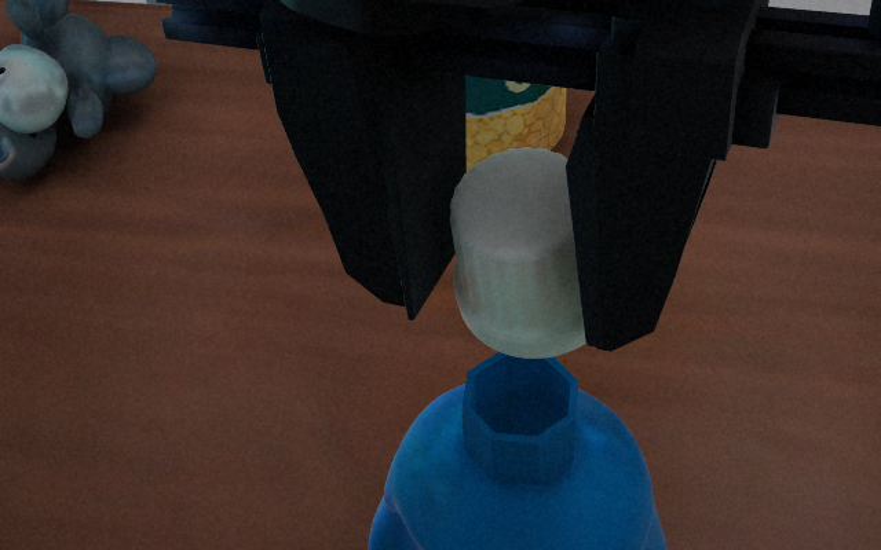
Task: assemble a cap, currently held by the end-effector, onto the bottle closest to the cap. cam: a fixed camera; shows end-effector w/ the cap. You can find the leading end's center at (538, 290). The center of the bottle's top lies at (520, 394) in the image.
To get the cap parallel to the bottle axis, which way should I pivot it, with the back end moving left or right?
Right
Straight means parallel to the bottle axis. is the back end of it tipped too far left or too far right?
left
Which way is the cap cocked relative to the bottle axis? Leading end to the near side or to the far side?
Far side
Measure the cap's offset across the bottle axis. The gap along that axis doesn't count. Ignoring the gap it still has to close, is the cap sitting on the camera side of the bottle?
No
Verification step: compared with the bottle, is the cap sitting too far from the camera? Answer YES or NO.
YES
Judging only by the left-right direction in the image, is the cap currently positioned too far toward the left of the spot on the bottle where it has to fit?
No
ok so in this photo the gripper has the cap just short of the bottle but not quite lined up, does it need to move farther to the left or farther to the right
farther to the left
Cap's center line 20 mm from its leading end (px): (523, 215)
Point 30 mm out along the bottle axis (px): (520, 273)
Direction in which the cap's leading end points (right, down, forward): [0.19, 0.56, 0.81]
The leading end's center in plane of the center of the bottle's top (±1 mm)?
No
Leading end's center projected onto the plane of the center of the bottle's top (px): (537, 368)
